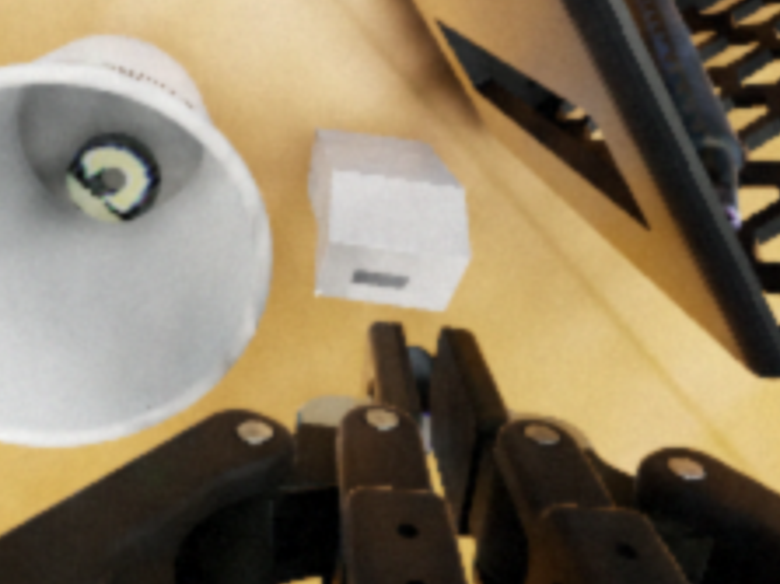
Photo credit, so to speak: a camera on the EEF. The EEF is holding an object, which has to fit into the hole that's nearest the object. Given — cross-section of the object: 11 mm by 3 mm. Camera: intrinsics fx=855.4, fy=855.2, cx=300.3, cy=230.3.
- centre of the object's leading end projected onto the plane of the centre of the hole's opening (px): (408, 250)
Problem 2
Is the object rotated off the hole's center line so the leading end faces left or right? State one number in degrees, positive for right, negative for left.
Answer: 4
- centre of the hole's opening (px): (380, 279)
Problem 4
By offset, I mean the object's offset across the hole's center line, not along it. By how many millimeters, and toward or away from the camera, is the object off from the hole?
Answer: 10.8 mm toward the camera.
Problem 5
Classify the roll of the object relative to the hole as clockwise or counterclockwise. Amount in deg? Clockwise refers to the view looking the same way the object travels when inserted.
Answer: Can't tell exactly from this view: somewhere between 8° clockwise and 22° counterclockwise. I'd look again from closer, or from another side.
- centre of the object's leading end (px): (411, 347)
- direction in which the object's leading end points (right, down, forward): [0.11, -0.81, 0.58]
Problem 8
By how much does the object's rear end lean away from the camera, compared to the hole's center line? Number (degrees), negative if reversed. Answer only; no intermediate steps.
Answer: 4
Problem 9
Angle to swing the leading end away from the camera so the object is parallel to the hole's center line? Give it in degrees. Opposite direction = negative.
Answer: 4
